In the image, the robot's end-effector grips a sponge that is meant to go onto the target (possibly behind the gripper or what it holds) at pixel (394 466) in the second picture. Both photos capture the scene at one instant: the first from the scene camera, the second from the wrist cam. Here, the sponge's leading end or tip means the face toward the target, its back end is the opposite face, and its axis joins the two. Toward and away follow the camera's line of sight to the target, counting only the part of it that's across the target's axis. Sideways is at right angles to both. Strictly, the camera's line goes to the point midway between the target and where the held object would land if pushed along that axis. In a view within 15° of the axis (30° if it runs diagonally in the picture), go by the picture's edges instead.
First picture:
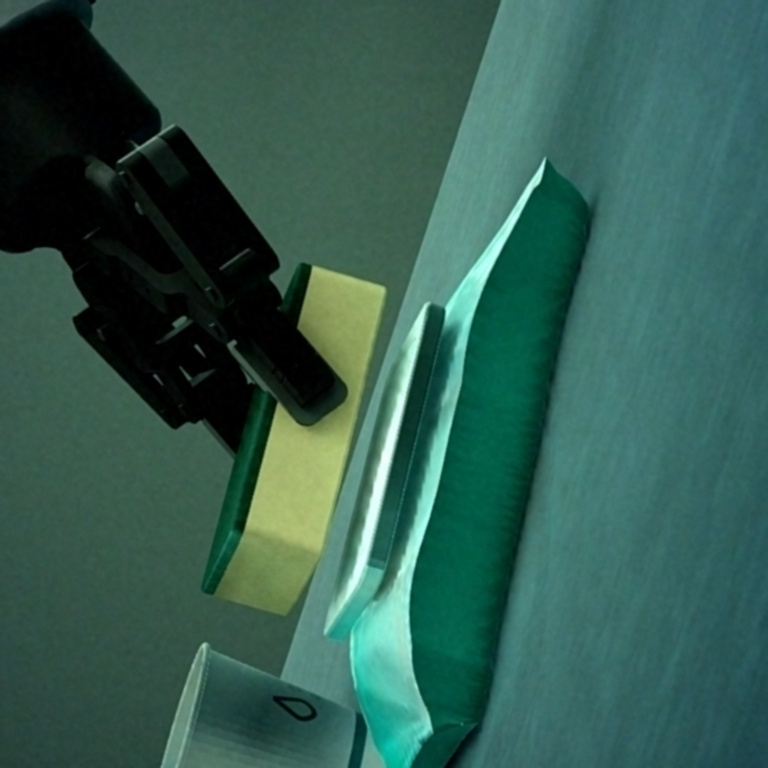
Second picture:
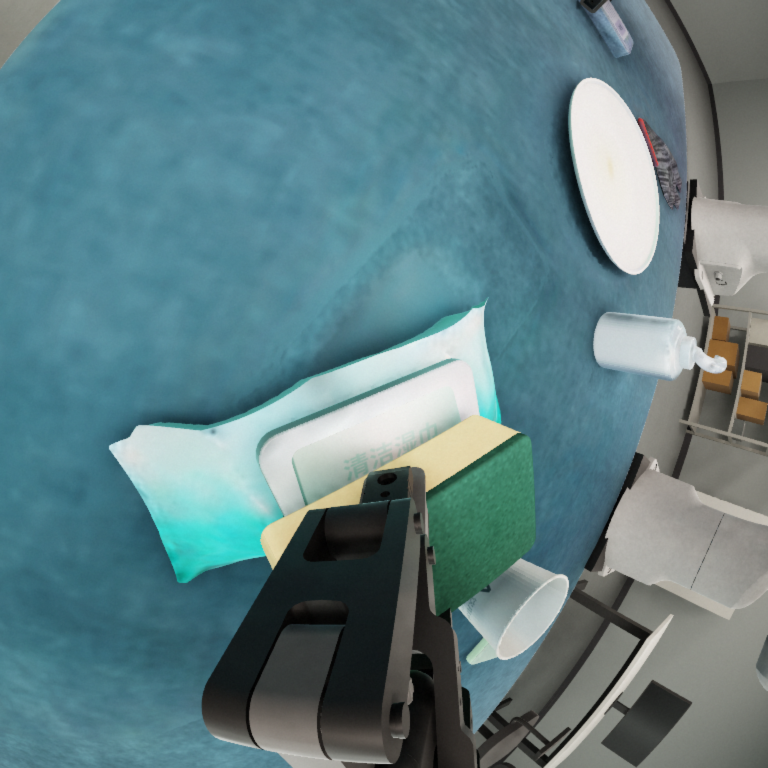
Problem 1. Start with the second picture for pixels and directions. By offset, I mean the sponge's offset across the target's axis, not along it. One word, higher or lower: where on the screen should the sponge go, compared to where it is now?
higher

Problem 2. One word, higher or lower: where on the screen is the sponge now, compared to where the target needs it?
lower

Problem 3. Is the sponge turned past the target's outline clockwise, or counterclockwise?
counterclockwise

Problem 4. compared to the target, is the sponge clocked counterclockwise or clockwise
counterclockwise
